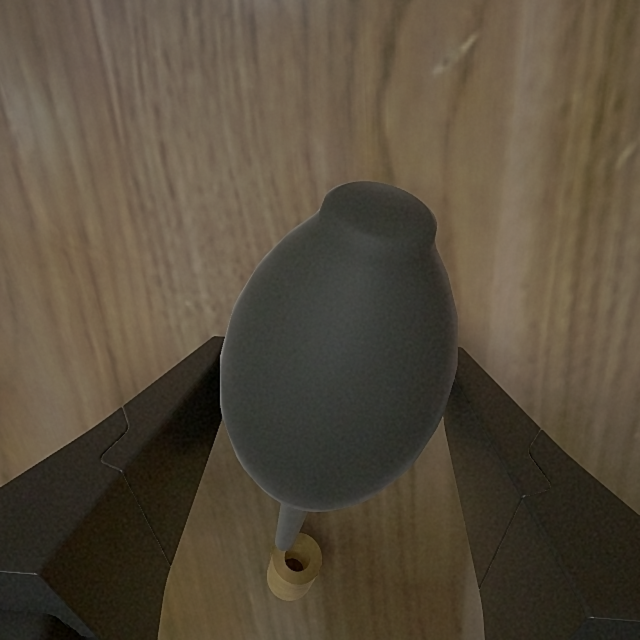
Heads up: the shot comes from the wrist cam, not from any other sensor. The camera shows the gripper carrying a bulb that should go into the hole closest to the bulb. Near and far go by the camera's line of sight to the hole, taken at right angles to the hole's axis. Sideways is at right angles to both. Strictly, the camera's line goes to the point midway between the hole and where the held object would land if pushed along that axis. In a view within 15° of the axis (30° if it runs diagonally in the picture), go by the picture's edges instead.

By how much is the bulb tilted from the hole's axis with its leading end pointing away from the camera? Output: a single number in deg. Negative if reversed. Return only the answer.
-8

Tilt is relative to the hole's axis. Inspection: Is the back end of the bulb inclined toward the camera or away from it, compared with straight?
The back end is inclined 8° away from the camera.

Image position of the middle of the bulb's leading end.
(284, 543)

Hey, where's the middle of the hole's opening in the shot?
(297, 557)

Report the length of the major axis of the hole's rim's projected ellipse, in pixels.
28 px

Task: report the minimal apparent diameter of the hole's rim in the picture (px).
26 px

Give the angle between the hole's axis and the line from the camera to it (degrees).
17°

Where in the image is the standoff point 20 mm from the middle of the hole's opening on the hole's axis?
(304, 540)

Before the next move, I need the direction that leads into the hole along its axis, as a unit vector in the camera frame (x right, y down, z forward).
[-0.16, 0.62, 0.77]

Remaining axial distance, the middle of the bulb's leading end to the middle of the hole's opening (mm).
11.7 mm

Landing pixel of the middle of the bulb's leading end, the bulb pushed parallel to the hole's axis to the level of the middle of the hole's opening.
(280, 552)

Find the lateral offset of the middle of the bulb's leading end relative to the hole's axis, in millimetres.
6.3 mm
